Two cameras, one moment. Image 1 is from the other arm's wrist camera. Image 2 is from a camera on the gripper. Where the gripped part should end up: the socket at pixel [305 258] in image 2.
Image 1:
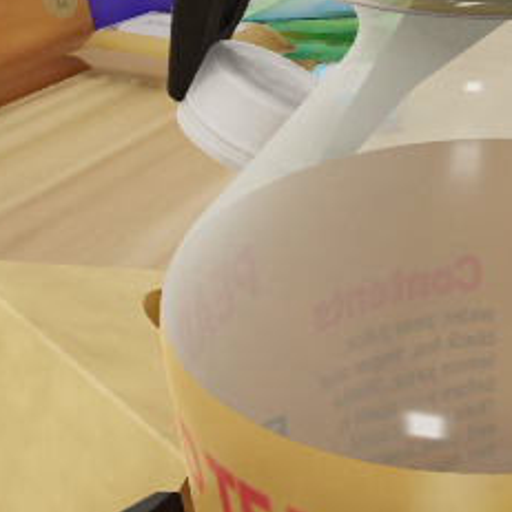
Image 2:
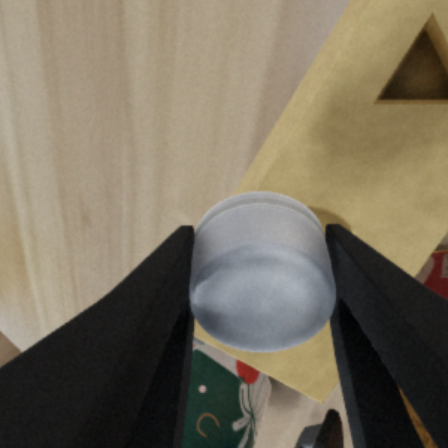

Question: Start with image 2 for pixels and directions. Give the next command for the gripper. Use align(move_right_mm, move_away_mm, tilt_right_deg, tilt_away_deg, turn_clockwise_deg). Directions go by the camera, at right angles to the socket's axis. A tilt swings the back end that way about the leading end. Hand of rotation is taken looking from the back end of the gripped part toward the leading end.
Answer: align(11.4, 22.6, 2, -13, 0)
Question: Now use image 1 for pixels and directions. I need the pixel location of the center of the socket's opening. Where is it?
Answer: (229, 334)
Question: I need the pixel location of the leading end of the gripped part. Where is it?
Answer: (249, 144)
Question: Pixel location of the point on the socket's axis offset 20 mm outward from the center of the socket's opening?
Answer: (275, 248)
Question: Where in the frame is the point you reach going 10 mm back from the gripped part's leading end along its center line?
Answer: (269, 104)
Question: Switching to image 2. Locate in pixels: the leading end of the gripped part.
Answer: (258, 247)
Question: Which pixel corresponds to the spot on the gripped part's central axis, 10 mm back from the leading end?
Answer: (261, 280)
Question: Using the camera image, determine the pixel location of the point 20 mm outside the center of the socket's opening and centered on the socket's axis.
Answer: (316, 297)
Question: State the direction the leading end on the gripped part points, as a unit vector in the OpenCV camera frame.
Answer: [0.02, -0.40, 0.92]
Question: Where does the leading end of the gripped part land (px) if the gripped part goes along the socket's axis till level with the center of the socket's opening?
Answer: (255, 196)
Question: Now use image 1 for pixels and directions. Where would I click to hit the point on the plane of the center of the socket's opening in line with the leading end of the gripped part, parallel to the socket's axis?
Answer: (182, 273)
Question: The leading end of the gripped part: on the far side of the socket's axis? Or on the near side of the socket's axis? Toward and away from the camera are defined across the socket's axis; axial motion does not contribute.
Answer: Far side
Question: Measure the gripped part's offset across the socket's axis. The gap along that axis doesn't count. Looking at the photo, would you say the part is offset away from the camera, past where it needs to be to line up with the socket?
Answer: Yes
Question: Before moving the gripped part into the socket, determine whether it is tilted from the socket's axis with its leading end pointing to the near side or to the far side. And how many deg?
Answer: 13 deg to the far side
